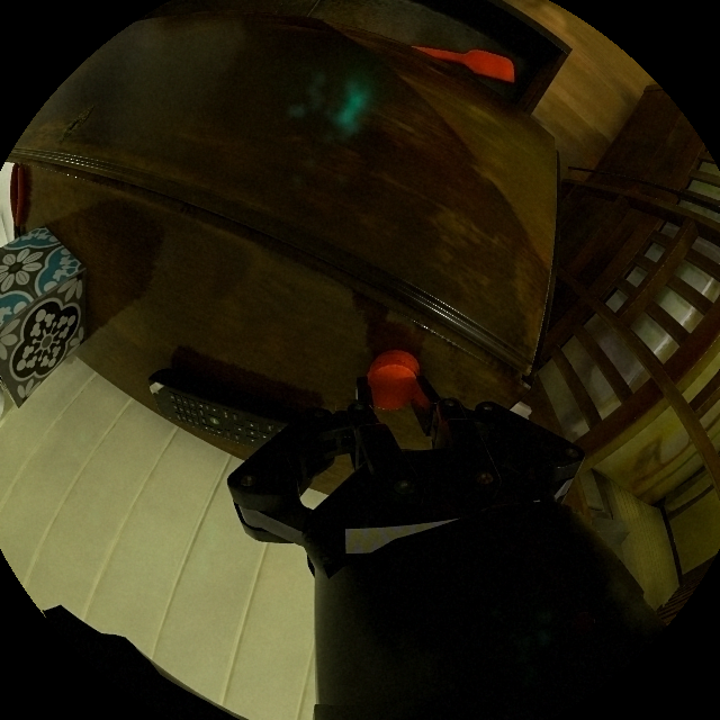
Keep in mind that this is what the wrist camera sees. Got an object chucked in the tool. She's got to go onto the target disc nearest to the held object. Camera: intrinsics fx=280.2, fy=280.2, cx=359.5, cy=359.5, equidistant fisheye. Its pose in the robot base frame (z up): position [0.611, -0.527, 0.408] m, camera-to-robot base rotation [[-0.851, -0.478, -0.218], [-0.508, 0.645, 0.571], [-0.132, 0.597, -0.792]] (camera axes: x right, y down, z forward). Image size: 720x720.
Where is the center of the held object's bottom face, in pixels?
[390, 382]
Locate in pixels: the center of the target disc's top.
[392, 379]
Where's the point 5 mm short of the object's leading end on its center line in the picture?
[391, 387]
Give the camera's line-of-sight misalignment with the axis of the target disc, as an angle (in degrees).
41°
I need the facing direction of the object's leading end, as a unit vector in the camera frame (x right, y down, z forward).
[-0.05, -0.43, 0.90]
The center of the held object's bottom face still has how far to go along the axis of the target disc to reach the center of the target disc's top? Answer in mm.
7.4 mm
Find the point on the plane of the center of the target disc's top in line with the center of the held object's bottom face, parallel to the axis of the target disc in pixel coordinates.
[390, 375]
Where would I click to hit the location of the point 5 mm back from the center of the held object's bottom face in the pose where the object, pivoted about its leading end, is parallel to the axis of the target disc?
[389, 388]
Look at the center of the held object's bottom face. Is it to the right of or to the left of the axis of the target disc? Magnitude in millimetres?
Left, 1.5 mm
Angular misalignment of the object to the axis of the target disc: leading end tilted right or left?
Left
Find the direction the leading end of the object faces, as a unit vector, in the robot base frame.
[0.06, 0.26, -0.96]
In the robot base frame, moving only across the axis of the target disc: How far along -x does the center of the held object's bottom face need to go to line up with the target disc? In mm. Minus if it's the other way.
3.3
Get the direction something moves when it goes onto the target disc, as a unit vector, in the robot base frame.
[0.00, 0.00, -1.00]
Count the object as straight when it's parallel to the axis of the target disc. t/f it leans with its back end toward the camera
true
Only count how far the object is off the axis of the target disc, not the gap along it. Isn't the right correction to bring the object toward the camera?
No
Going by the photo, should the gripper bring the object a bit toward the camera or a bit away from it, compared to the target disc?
A bit away from the camera, 3.8 mm.
